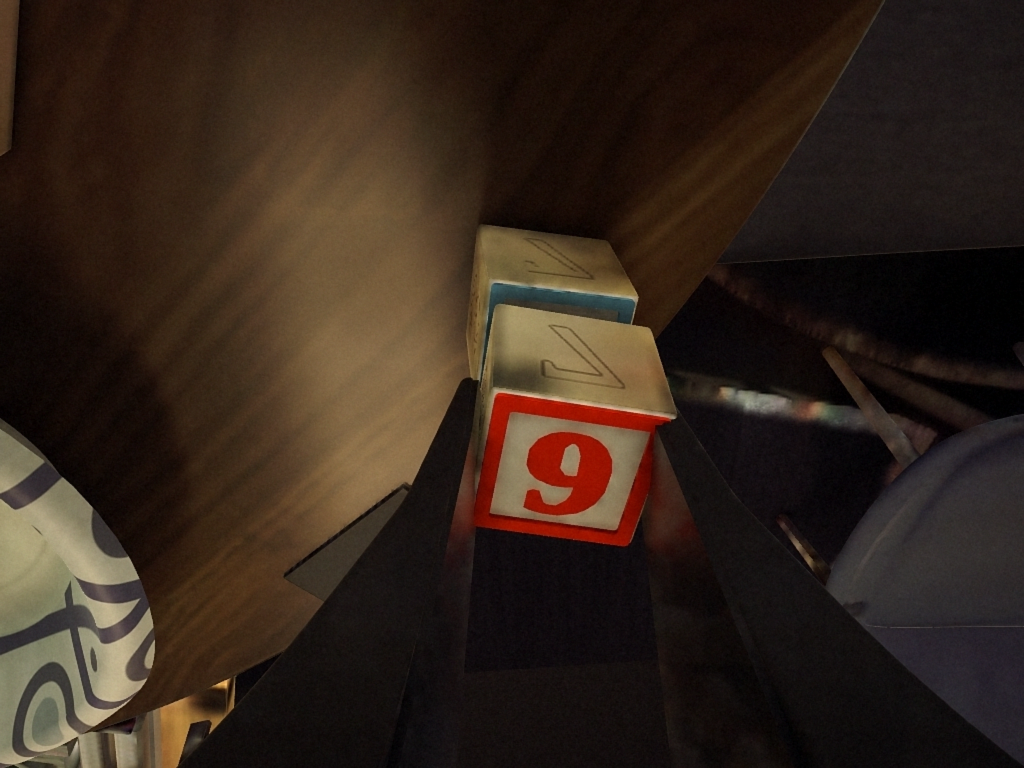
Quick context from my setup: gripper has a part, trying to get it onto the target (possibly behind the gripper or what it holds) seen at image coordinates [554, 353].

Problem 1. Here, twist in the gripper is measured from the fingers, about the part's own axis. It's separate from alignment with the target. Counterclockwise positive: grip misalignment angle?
-10°
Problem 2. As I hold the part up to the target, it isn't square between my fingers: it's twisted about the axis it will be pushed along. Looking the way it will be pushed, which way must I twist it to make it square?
Counterclockwise
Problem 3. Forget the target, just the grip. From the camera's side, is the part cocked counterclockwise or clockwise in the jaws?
clockwise
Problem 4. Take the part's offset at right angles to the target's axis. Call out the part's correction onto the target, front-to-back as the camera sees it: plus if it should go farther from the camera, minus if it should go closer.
-2.5 mm
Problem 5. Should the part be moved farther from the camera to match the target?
No
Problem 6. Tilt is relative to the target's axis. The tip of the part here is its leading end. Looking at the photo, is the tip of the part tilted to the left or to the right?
To the right.
